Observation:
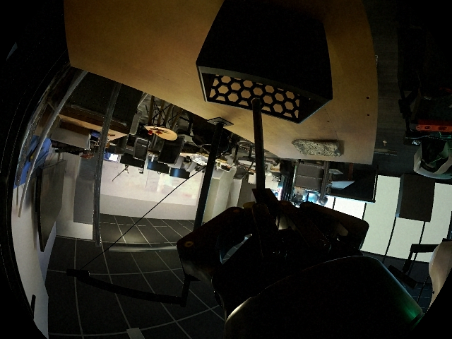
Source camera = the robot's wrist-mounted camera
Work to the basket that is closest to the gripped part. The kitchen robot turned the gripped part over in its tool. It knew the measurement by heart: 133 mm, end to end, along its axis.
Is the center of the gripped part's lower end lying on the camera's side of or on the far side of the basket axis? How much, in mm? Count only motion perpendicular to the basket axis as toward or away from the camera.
Hard to tell from this view: somewhere between 7.0 mm to the camera's side and 4.0 mm to the far side. A closer look or another angle would help.

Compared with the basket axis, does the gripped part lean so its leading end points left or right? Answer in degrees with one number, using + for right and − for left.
-13

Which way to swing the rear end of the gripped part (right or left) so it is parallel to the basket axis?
left

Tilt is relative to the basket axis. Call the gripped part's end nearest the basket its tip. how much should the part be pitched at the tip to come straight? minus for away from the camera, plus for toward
-4°

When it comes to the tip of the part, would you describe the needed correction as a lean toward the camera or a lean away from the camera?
Away

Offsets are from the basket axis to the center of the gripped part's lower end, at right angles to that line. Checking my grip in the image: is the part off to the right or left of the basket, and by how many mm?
Left, 3.5 mm

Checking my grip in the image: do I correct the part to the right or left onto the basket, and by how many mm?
Right, 3.5 mm
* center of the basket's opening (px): (259, 99)
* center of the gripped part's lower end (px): (255, 99)
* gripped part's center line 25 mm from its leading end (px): (257, 121)
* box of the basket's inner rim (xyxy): [201, 72, 323, 122]
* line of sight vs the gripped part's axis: 66 degrees
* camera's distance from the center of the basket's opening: 19.4 cm
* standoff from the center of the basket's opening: 2.4 mm
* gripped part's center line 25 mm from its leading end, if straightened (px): (252, 120)
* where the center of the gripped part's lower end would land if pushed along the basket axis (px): (256, 97)
